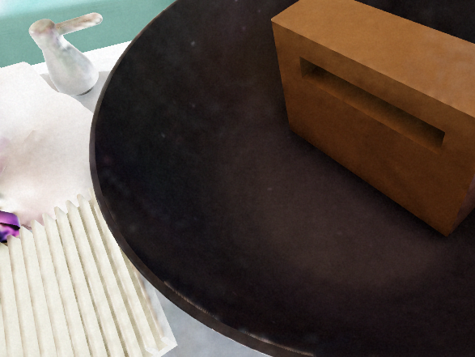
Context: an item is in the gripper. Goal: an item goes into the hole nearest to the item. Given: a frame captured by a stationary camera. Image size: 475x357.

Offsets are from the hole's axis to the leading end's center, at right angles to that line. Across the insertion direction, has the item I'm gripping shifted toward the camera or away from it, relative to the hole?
It has shifted away from the camera.

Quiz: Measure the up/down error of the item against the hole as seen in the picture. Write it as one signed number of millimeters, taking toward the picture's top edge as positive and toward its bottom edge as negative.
+7.7 mm

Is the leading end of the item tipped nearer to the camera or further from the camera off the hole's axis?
Nearer

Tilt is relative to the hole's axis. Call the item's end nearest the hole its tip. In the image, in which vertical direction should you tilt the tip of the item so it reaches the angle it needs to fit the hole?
Up
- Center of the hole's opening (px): x=362, y=100
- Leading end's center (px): x=134, y=251
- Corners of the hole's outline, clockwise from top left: x=299, y=56, x=445, y=132, x=438, y=155, x=301, y=77
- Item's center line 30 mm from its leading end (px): x=33, y=313
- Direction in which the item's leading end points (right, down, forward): [0.84, -0.51, 0.20]
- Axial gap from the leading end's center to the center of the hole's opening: 86.1 mm
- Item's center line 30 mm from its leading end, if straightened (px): x=37, y=327
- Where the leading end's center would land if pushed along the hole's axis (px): x=341, y=88
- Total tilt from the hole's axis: 9.3°
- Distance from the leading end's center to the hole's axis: 9.0 mm
